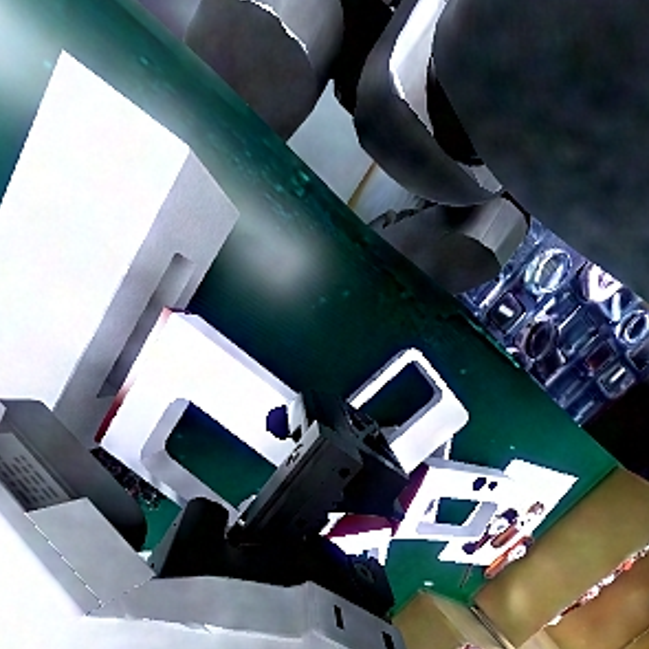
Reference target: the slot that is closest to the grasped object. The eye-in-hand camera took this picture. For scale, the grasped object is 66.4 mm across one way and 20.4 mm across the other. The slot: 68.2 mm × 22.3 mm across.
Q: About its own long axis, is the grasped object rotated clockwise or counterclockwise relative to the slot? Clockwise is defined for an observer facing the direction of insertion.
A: counterclockwise

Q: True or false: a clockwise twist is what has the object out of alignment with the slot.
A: False
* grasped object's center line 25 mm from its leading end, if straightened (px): (186, 412)
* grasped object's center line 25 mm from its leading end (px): (186, 412)
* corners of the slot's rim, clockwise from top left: (176, 251), (197, 264), (122, 394), (94, 398)
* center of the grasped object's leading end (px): (139, 376)
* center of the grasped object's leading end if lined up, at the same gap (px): (165, 346)

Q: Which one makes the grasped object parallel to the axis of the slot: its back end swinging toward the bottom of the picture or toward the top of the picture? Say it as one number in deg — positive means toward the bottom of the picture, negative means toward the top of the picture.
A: -1
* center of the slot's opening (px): (146, 331)
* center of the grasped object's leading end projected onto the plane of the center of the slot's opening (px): (120, 361)
